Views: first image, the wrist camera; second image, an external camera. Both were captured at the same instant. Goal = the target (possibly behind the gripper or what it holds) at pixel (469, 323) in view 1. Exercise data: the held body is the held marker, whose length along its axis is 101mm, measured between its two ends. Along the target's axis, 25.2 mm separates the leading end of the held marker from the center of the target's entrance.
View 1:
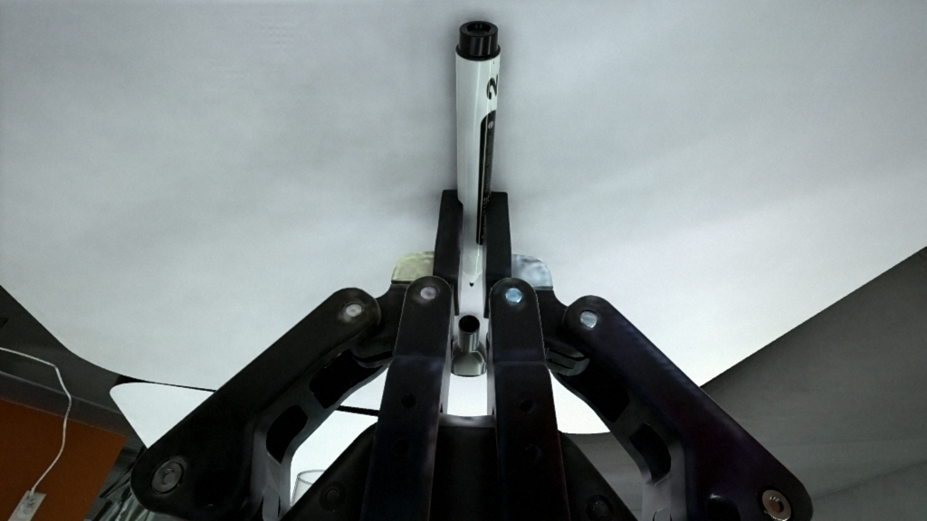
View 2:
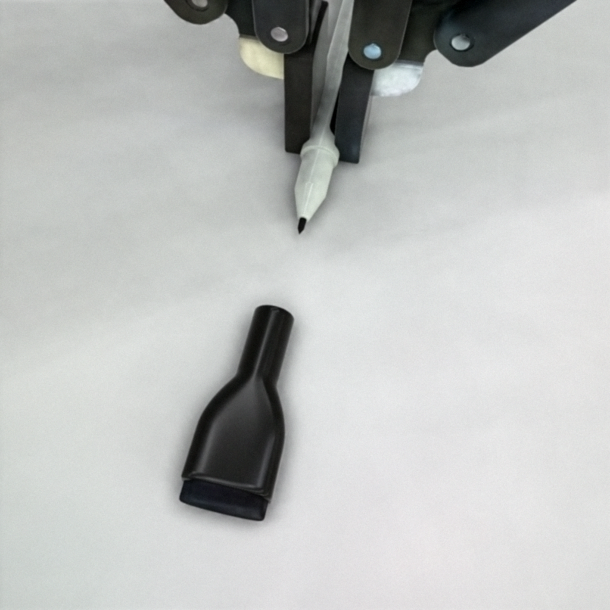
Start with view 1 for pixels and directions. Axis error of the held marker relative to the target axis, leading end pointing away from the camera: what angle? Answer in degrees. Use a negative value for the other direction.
1

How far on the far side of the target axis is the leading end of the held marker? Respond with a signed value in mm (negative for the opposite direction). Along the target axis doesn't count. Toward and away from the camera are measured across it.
1.9

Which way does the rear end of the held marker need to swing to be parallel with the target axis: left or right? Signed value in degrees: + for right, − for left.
1

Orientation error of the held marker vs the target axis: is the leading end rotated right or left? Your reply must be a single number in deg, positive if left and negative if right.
-1
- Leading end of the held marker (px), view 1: (471, 287)
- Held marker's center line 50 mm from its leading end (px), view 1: (474, 195)
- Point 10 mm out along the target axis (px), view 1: (469, 311)
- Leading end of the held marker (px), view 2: (299, 234)
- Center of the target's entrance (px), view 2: (274, 314)
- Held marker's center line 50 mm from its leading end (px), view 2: (335, 95)
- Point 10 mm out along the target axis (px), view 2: (284, 279)
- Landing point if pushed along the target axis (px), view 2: (275, 318)
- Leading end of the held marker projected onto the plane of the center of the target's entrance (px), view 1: (470, 320)

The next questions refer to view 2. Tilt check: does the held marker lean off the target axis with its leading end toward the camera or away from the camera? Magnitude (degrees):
Away, 1°
